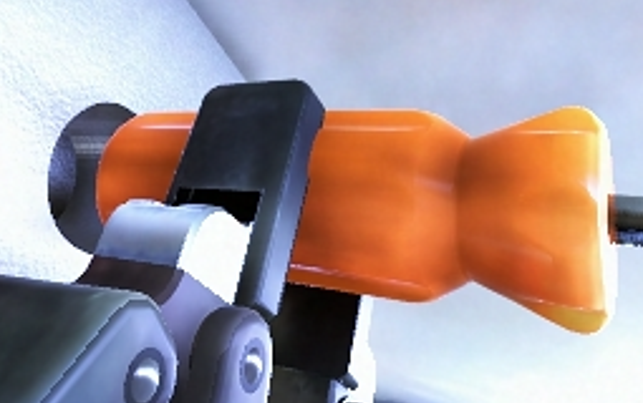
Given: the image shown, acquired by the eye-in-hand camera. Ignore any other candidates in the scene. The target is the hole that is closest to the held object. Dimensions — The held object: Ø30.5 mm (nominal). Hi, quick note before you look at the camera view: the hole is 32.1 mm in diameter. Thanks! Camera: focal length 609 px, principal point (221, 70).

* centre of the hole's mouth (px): (108, 177)
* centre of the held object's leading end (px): (138, 181)
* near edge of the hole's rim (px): (47, 173)
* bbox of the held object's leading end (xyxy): [90, 118, 178, 246]
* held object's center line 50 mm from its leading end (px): (352, 198)
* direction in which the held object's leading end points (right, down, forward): [-0.81, 0.05, 0.58]
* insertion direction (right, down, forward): [-0.81, 0.06, 0.58]
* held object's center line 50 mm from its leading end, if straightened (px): (353, 194)
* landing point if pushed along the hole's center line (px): (128, 181)

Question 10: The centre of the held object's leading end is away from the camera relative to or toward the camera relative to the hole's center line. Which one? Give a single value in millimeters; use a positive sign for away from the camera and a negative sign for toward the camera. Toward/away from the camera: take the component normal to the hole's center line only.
6

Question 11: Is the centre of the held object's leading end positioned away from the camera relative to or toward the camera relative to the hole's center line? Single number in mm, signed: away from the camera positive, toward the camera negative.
6

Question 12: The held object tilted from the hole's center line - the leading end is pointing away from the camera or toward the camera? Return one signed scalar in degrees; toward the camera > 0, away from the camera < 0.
0
